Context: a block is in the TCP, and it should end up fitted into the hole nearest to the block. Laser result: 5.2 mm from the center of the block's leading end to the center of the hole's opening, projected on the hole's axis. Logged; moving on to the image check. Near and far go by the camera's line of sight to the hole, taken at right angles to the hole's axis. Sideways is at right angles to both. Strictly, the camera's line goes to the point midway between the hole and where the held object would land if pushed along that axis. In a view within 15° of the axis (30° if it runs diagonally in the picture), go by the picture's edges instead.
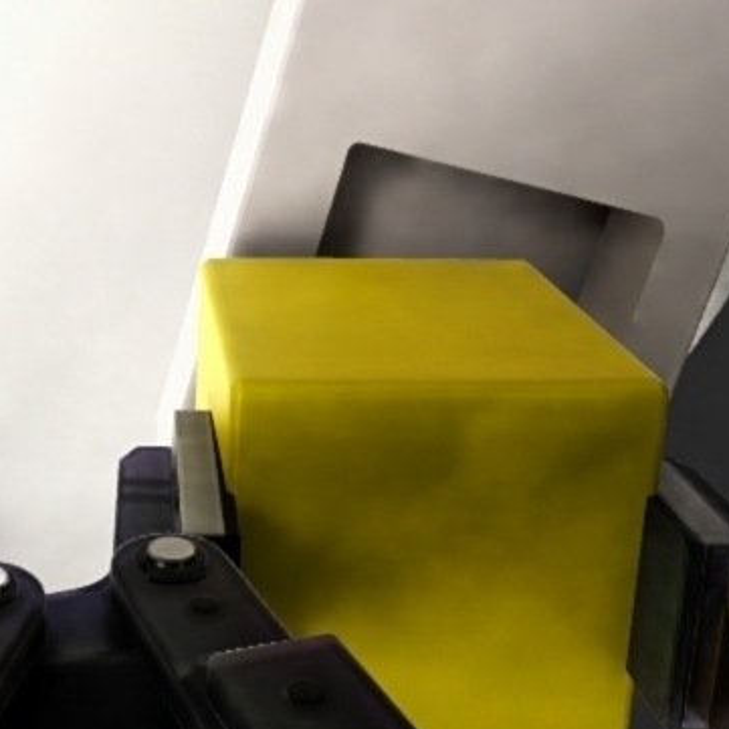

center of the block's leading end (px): (356, 412)
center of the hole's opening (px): (458, 334)
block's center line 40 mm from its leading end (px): (414, 543)
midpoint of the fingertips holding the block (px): (383, 468)
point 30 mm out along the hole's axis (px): (515, 411)
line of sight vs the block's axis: 25 degrees
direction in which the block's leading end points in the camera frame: [0.01, -0.24, 0.97]
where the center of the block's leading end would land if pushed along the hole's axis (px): (350, 399)
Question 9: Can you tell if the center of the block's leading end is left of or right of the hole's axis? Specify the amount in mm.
left, 19.6 mm
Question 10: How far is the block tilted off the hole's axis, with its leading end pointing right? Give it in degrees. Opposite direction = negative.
-1
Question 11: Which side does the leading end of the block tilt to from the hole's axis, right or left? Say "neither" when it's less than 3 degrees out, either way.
neither
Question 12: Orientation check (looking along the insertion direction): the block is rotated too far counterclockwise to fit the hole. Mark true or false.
True
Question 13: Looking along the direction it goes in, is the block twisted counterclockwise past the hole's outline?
Yes.
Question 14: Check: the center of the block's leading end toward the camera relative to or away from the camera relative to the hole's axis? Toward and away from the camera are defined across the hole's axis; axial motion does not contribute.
away
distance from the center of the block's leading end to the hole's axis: 19.7 mm
